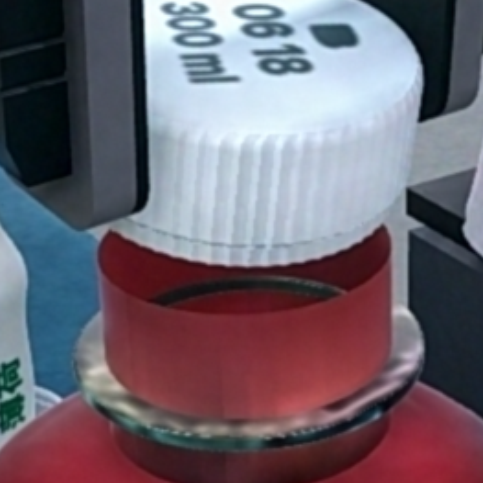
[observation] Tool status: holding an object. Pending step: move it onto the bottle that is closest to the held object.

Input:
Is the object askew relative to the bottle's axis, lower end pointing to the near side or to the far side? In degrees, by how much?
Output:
10° to the far side
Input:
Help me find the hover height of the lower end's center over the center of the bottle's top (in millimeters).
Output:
21.8
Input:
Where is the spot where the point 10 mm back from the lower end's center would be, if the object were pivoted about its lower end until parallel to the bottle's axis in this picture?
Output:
(230, 90)
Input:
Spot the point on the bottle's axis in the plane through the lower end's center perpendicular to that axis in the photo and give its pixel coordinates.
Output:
(242, 176)
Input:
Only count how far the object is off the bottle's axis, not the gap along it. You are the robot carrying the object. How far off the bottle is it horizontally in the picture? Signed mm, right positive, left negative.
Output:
-1.0 mm
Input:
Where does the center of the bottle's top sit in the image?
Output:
(248, 340)
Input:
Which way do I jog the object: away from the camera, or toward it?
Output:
toward
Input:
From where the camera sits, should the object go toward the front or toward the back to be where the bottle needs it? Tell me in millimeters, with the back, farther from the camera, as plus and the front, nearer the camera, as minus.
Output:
-1.9 mm
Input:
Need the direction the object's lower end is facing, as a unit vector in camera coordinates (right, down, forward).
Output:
[-0.10, 0.86, 0.50]
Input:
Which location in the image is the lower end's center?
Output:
(233, 170)
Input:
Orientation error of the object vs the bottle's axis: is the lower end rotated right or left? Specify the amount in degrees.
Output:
7° left
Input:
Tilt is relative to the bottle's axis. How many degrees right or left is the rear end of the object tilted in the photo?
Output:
7° right.
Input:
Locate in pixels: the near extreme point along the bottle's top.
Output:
(252, 438)
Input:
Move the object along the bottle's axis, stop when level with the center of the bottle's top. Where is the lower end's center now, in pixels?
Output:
(240, 333)
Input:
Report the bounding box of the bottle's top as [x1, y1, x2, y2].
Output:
[72, 263, 423, 437]
